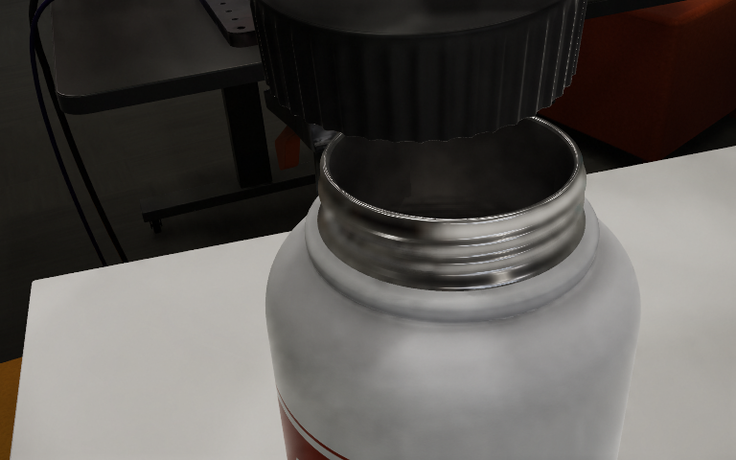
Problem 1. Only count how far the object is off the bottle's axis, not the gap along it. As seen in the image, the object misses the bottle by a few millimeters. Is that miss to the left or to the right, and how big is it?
To the left, 6.8 mm

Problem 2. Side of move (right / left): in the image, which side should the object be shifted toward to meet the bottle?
Right

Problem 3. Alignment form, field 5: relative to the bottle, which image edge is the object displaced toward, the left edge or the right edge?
Left edge

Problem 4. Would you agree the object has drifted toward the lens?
No

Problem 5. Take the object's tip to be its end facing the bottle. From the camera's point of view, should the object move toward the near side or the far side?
Toward the near side.

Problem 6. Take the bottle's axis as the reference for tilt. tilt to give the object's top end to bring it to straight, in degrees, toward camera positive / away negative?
-7°
